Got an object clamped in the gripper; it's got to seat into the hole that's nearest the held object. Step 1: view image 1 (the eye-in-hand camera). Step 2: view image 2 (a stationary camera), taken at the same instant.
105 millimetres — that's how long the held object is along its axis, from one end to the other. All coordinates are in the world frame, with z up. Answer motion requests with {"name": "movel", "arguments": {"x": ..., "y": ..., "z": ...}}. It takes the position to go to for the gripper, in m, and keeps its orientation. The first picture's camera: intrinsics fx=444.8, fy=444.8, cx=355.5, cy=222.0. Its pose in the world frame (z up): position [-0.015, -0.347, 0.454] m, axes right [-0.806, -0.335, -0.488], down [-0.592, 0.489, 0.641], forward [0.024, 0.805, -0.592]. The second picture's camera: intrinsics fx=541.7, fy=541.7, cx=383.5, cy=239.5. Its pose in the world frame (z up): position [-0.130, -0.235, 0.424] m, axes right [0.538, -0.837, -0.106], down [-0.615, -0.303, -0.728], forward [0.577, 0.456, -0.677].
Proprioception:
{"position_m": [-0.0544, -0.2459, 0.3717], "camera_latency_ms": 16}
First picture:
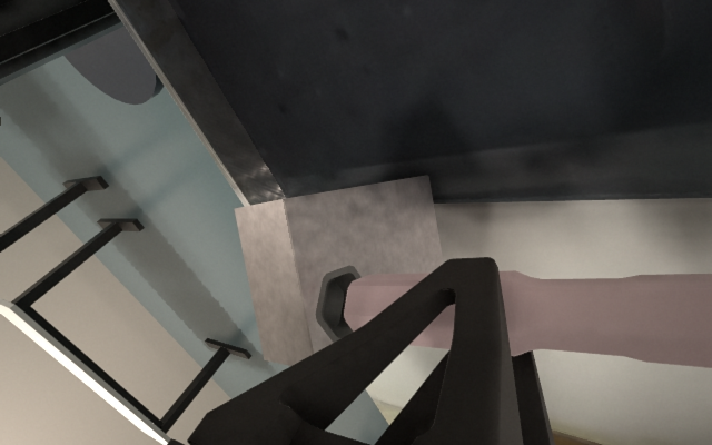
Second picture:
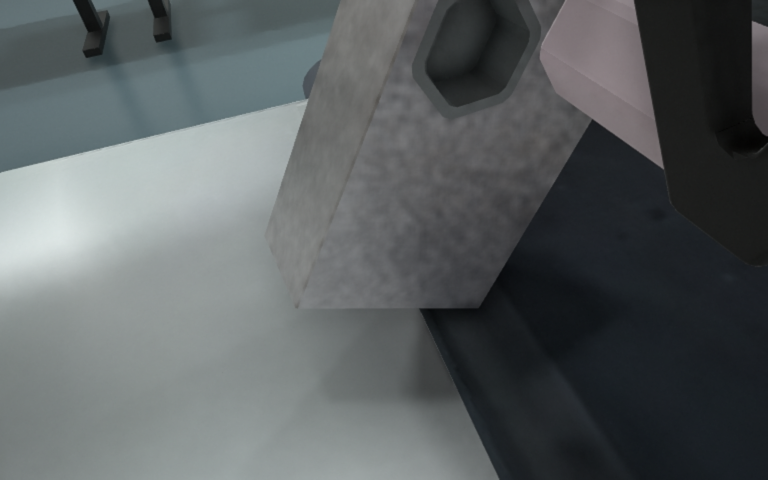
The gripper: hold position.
{"name": "movel", "arguments": {"x": -0.0544, "y": -0.2459, "z": 0.3717}}
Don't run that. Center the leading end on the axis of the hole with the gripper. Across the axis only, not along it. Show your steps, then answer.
Now at [-0.0544, -0.2459, 0.3717]
Move by [-0.0080, 0.0052, -0.0084]
x: -0.0544 - 0.0080 = -0.0624
y: -0.2459 + 0.0052 = -0.2407
z: 0.3717 - 0.0084 = 0.3633
=> {"name": "movel", "arguments": {"x": -0.0624, "y": -0.2407, "z": 0.3633}}
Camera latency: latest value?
16 ms
